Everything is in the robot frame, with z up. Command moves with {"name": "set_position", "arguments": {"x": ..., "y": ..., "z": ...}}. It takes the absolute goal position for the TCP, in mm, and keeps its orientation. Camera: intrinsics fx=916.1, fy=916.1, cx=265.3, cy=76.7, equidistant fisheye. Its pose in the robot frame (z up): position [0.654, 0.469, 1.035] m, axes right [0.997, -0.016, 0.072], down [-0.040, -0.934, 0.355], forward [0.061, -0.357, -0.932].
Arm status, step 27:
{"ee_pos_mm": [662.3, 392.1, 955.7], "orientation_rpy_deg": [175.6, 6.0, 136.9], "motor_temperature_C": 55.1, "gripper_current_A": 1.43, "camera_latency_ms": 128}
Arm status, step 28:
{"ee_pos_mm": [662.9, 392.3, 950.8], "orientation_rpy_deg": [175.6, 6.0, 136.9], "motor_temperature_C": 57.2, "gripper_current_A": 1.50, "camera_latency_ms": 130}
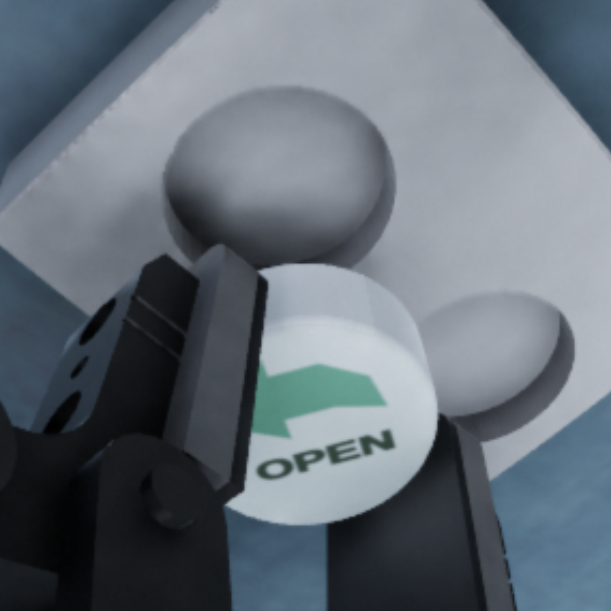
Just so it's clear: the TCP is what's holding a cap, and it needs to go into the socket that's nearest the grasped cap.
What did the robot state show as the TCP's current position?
[662.9, 392.3, 950.8]

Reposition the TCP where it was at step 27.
{"name": "set_position", "arguments": {"x": 662.3, "y": 392.1, "z": 955.7}}

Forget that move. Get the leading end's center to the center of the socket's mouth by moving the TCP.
{"name": "set_position", "arguments": {"x": 662.4, "y": 404.4, "z": 924.3}}

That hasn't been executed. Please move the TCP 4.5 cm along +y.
{"name": "set_position", "arguments": {"x": 662.9, "y": 437.3, "z": 950.8}}
